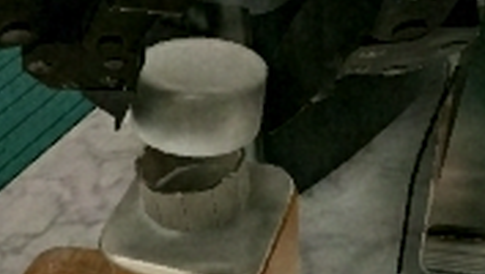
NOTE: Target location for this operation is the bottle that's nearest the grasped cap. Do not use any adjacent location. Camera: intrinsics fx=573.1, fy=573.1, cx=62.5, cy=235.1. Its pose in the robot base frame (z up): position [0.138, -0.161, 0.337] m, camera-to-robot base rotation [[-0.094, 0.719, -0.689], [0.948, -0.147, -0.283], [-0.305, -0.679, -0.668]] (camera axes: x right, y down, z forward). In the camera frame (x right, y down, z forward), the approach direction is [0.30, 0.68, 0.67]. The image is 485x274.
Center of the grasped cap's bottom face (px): [193, 122]
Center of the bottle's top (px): [188, 157]
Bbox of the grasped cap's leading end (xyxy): [130, 91, 259, 159]
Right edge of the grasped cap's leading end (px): [259, 121]
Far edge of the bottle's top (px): [182, 126]
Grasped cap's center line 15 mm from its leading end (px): [197, 81]
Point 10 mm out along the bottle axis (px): [183, 134]
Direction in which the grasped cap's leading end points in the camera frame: [0.06, 0.74, 0.67]
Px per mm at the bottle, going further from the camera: 1.9
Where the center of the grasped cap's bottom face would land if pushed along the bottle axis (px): [197, 143]

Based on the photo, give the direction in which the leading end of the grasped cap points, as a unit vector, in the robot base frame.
[0.07, -0.24, -0.97]

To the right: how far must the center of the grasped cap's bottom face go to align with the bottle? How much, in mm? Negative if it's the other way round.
-3.9

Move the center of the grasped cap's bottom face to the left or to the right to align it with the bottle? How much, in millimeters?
3.9 mm left

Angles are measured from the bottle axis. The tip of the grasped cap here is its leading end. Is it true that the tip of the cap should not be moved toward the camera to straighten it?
Yes

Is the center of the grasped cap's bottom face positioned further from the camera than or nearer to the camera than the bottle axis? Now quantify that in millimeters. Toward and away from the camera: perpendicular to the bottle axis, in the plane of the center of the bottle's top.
6.9 mm further

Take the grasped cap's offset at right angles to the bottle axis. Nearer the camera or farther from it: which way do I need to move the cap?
Nearer the camera.

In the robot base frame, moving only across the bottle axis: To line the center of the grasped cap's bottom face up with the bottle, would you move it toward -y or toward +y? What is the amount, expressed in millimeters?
3.5 mm -y

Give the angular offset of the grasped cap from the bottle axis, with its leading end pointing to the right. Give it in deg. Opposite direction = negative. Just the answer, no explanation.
-14

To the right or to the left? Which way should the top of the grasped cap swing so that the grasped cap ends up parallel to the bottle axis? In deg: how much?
14 degrees left
